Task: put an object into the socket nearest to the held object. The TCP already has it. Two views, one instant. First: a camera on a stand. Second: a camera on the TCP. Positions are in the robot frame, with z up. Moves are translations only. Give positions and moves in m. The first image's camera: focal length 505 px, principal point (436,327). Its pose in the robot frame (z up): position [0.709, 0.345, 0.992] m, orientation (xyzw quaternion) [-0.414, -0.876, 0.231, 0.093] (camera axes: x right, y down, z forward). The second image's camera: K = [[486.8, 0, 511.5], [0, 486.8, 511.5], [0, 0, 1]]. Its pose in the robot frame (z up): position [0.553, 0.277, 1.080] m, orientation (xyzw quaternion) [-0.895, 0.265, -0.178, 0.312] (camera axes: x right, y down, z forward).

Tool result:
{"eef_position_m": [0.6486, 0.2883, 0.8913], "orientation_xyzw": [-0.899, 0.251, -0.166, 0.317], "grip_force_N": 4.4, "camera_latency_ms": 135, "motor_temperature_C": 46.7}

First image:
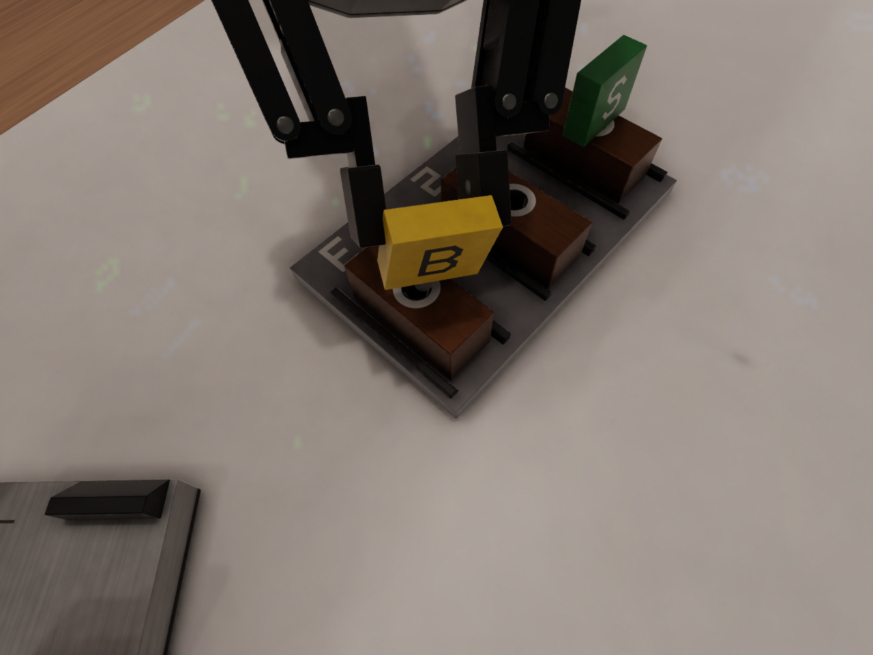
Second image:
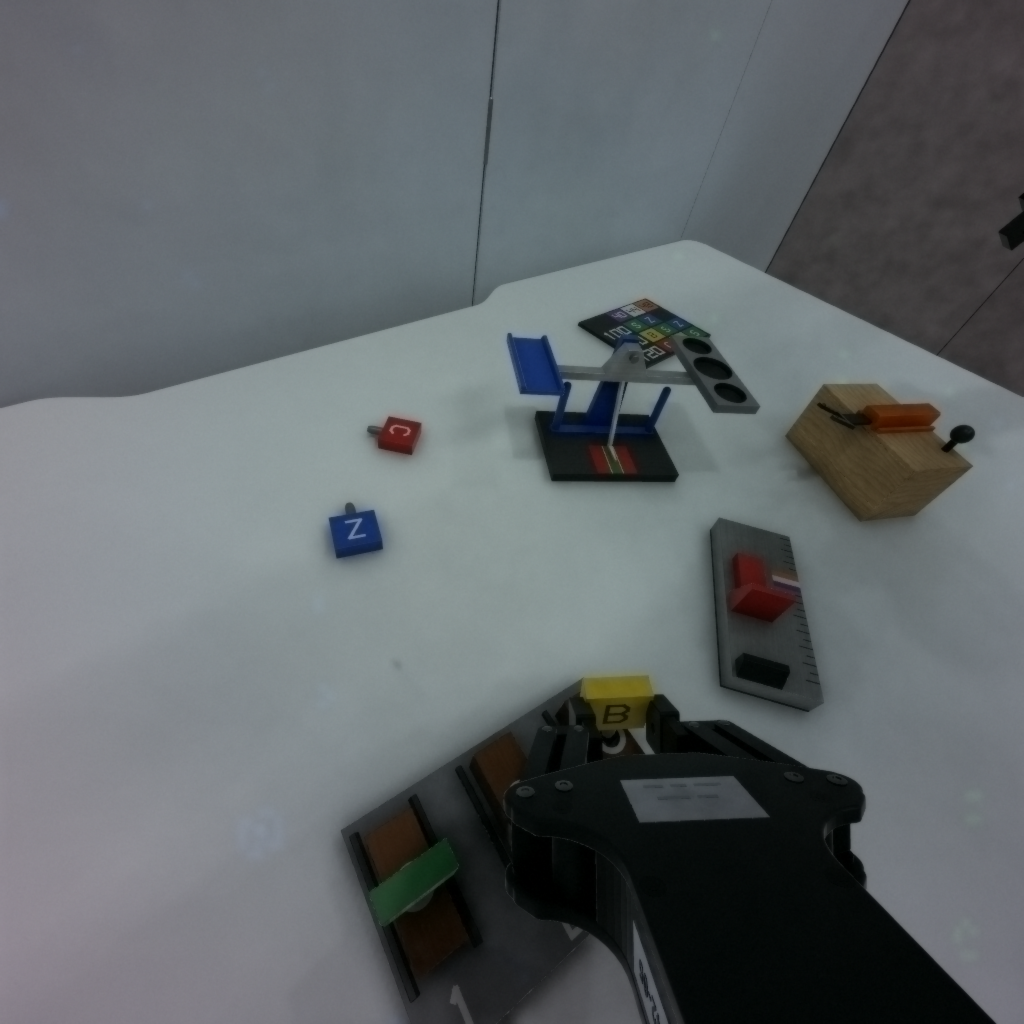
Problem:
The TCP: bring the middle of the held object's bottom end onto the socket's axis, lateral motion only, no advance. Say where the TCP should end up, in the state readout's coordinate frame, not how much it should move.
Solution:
[0.6495, 0.2867, 0.8913]
